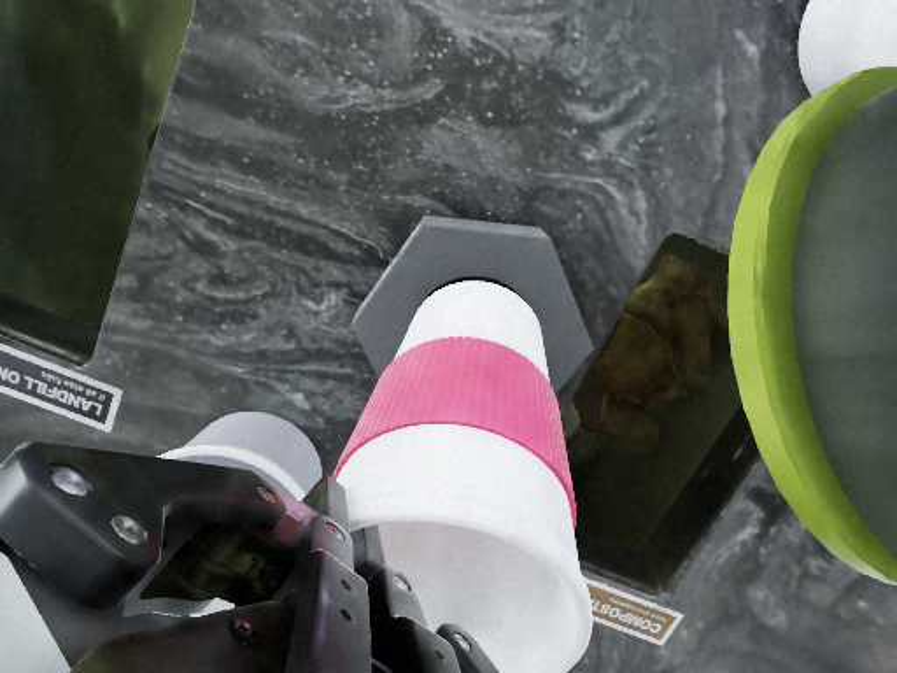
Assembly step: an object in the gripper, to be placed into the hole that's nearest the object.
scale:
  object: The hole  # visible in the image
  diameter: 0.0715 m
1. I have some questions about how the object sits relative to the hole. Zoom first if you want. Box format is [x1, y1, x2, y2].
[190, 133, 730, 673]
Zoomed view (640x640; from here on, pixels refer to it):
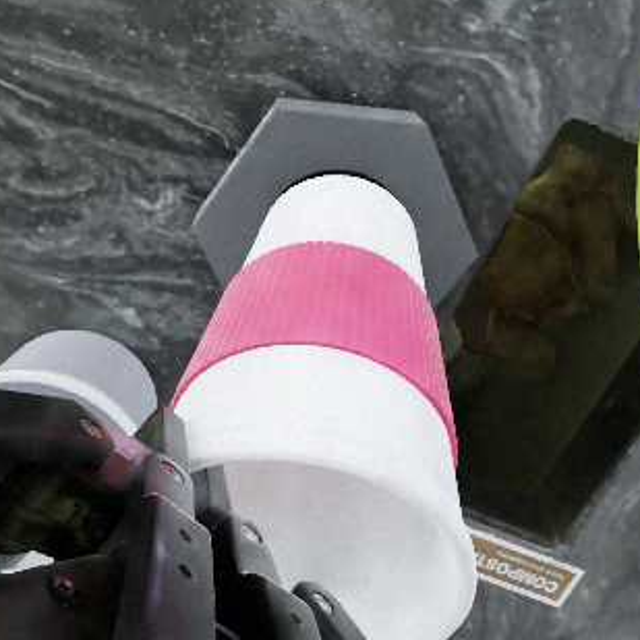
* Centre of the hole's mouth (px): (335, 242)
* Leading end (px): (339, 242)
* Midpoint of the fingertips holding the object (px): (166, 456)
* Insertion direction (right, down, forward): [0.00, -0.31, 0.95]
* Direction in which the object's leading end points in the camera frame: [0.11, -0.52, 0.85]

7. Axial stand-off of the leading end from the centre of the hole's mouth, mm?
Hard to tell from this far: roughly 12 to 47 mm. A closer look would help.
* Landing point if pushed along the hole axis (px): (336, 223)
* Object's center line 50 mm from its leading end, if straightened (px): (344, 285)
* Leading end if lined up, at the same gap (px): (338, 262)

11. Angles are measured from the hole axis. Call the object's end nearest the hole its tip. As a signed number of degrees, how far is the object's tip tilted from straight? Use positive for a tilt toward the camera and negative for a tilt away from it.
+12.0°

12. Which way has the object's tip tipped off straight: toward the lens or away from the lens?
Toward the lens, by 12.0°.

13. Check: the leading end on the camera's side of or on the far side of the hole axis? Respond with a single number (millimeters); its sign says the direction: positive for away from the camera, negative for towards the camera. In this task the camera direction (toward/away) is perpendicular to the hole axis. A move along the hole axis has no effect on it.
-9

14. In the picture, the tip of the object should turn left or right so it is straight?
left

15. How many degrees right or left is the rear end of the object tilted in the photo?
8.2° left.
